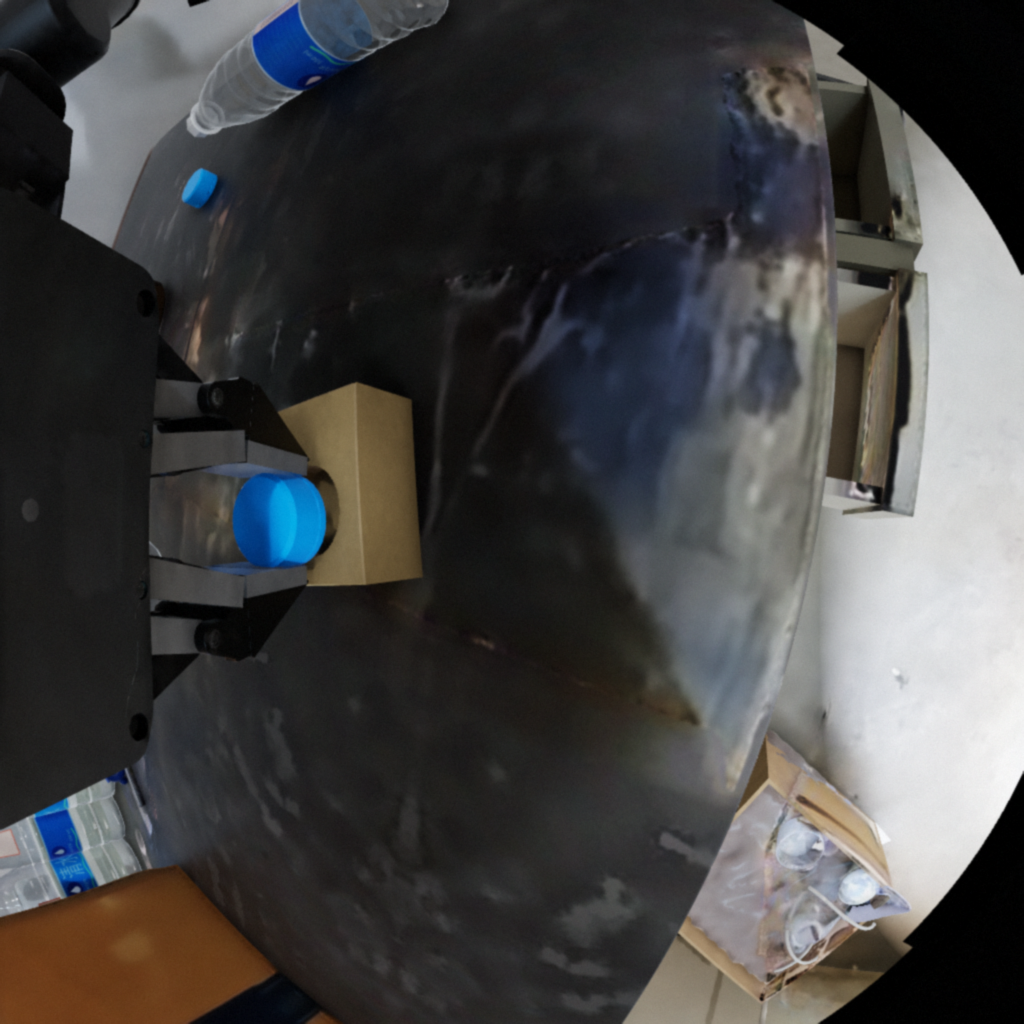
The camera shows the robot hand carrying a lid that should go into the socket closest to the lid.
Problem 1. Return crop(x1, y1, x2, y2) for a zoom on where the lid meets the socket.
crop(230, 400, 420, 590)
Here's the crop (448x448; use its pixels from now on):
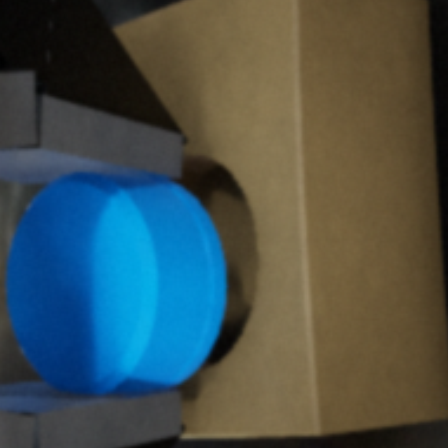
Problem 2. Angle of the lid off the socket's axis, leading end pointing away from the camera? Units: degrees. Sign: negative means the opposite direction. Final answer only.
8.9
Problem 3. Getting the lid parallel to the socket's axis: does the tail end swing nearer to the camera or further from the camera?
further
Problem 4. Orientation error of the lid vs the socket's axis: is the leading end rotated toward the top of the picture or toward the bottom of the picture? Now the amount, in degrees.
0.9° up
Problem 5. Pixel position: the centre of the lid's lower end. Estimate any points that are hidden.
[148, 283]
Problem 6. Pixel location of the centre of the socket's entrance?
[185, 263]
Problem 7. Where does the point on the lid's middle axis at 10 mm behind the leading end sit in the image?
[99, 284]
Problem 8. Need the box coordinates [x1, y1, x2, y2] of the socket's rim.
[121, 154, 258, 372]
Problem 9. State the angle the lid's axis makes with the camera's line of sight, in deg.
42.9
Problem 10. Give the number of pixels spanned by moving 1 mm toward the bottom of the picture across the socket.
6.9
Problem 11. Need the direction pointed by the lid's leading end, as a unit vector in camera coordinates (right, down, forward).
[0.31, 0.01, 0.95]
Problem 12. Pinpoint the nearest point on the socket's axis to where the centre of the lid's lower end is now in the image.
[148, 262]
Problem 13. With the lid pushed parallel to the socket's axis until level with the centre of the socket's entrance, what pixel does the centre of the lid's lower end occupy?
[184, 284]
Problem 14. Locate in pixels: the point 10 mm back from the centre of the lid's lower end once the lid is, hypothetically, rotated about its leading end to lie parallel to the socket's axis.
[91, 283]
